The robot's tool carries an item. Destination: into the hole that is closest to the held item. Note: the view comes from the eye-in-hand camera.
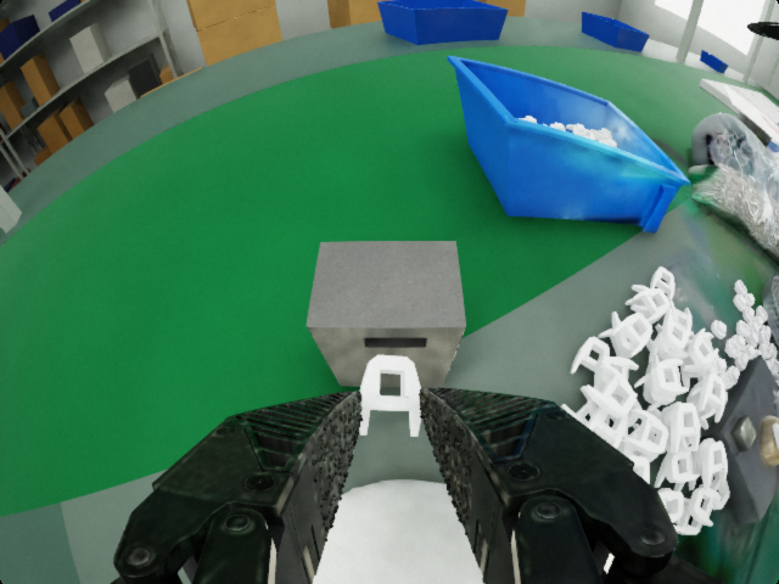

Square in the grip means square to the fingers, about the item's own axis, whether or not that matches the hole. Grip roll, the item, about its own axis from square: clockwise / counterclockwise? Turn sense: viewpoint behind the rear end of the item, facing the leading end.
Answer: Clockwise
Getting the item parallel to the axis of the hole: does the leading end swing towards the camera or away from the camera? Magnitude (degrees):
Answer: Away, 7 degrees
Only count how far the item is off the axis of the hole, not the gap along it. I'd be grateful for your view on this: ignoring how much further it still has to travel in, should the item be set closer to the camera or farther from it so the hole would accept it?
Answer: farther
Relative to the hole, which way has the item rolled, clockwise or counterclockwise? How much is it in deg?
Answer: Clockwise, 15 degrees
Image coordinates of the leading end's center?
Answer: x=390, y=357
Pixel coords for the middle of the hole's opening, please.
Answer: x=395, y=342
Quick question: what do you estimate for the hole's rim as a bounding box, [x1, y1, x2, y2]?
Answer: [362, 337, 427, 347]
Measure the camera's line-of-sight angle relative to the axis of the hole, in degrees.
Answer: 66 degrees
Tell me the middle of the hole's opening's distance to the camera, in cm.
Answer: 13.5 cm
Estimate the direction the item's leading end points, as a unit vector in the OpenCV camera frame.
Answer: [0.01, -0.90, 0.43]
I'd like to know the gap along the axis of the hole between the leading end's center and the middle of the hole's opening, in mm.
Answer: 7.8 mm
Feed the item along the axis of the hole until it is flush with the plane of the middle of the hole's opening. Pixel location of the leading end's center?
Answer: x=391, y=338
